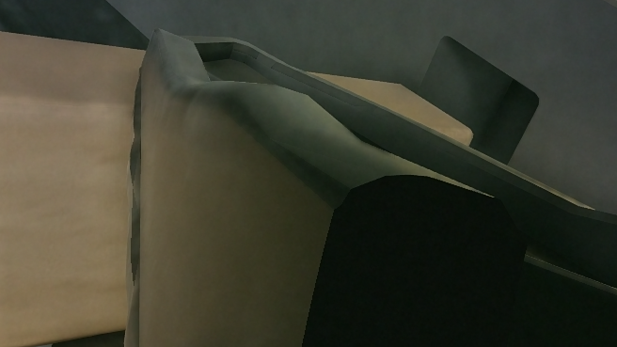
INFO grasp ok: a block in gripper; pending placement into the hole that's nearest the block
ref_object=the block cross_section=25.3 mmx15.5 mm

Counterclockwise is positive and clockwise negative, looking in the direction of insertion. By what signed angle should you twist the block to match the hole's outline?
-4°
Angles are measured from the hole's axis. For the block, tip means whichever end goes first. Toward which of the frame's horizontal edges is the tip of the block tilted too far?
Toward the bottom edge
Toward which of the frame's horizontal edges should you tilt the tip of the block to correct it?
Toward the top edge
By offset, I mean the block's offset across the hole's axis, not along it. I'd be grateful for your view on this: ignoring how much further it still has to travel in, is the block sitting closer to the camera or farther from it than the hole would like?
farther
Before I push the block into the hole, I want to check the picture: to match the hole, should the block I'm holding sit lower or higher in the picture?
higher
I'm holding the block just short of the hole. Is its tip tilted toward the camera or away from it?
Away from the camera.
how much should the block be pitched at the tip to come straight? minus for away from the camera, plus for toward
+2°
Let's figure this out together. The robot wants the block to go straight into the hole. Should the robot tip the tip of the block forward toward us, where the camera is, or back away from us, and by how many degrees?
Forward toward us, 2 degrees.
